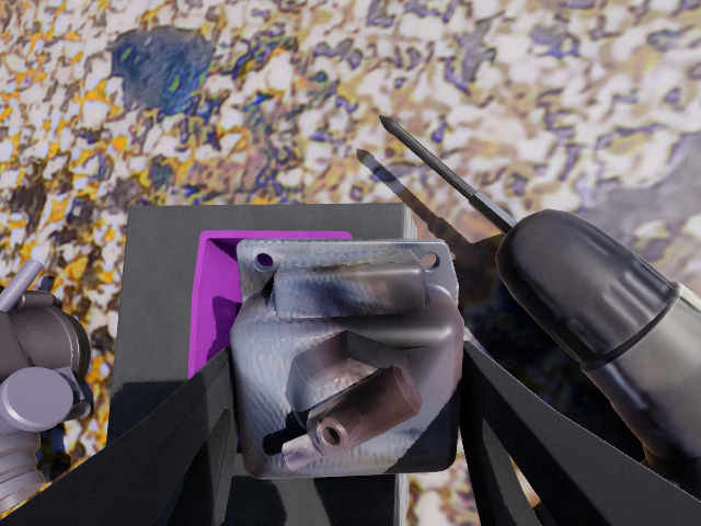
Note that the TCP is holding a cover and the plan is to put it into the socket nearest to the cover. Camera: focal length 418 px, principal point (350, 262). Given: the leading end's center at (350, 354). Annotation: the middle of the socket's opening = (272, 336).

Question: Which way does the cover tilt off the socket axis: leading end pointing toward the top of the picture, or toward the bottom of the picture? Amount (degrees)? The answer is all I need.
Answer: 25° up
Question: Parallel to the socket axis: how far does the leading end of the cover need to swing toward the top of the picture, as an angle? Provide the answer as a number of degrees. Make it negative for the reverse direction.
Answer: -25
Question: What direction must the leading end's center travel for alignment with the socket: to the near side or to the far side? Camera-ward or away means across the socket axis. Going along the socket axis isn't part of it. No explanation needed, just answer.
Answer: far side
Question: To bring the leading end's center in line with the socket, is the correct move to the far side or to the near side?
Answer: far side
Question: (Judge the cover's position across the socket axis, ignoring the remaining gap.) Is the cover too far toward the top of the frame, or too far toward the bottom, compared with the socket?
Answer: Too far toward the bottom
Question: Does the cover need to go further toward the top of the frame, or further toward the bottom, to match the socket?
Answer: Further toward the top
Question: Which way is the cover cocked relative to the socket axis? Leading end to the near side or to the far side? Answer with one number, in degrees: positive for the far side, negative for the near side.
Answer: 8
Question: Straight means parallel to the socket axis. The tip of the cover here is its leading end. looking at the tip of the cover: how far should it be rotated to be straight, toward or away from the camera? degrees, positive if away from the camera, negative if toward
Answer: -8°
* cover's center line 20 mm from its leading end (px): (352, 395)
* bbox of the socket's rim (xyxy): [187, 237, 361, 450]
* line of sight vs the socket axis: 25°
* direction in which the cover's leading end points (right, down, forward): [-0.01, -0.28, 0.96]
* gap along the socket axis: 20.2 mm
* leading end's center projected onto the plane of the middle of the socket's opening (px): (365, 347)
